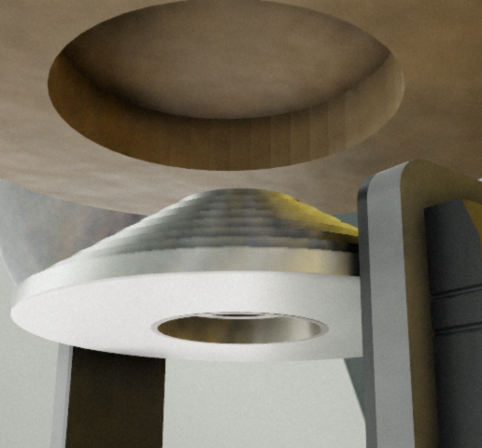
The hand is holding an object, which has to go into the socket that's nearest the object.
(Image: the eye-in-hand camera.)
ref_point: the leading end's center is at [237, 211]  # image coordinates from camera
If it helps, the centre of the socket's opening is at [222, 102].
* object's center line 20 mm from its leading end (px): [238, 324]
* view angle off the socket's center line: 62°
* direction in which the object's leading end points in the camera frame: [0.03, -0.95, 0.31]
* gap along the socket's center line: 19.5 mm
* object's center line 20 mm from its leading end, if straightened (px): [235, 324]
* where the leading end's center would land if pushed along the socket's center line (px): [239, 111]
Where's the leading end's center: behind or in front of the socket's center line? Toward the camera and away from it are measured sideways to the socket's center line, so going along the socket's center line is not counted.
behind
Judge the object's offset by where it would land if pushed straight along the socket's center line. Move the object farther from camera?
No
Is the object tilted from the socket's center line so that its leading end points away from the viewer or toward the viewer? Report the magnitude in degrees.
toward, 1°
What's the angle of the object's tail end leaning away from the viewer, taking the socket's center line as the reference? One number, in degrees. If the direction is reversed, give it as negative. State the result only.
+1
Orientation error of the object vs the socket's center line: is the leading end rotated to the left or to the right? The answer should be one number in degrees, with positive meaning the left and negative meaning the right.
+1
